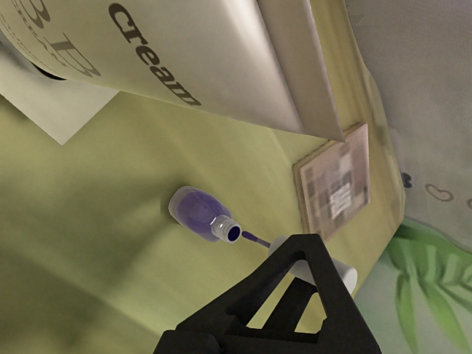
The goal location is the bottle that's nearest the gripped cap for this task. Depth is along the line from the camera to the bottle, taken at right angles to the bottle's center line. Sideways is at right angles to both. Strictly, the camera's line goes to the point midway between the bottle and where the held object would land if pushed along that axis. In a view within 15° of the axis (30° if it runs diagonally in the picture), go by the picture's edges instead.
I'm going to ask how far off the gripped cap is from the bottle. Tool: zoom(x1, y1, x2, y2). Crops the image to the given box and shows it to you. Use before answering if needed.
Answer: zoom(210, 190, 310, 290)
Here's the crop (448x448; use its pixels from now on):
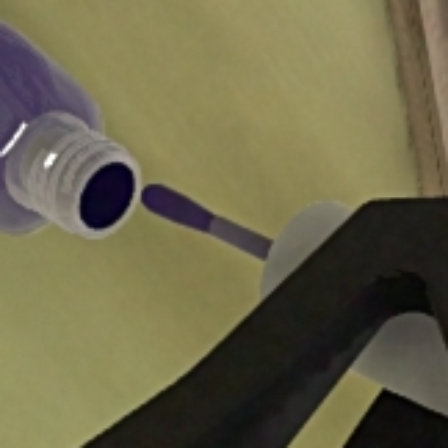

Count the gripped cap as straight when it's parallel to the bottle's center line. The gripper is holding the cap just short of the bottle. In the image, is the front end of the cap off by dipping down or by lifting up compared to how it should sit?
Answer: down

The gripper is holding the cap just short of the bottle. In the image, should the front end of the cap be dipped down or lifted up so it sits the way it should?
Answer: up

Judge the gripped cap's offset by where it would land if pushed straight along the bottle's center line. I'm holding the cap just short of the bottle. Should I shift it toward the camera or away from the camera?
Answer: I should shift it toward the camera.

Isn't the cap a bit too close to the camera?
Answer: No

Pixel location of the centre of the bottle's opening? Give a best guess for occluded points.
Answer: [107, 196]

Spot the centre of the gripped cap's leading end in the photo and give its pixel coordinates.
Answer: [148, 194]

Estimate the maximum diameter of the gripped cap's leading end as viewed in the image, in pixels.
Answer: 31 px

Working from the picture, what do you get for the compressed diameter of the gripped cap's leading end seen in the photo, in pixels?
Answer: 20 px

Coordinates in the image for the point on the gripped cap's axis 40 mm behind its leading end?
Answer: [393, 309]

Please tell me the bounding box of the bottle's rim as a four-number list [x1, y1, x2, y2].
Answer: [80, 163, 134, 229]

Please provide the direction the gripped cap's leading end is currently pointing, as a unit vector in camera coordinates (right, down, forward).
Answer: [-0.66, -0.20, 0.72]

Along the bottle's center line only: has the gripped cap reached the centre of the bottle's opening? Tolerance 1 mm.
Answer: Yes

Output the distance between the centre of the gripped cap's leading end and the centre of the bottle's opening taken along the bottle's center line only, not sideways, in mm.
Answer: 0 mm

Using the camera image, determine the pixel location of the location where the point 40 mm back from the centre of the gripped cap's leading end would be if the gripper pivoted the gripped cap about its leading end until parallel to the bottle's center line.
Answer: [383, 331]

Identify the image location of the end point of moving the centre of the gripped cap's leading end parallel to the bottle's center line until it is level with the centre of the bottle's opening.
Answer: [146, 193]

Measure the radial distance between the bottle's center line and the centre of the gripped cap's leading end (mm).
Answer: 7 mm

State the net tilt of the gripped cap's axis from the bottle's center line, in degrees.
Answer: 4°
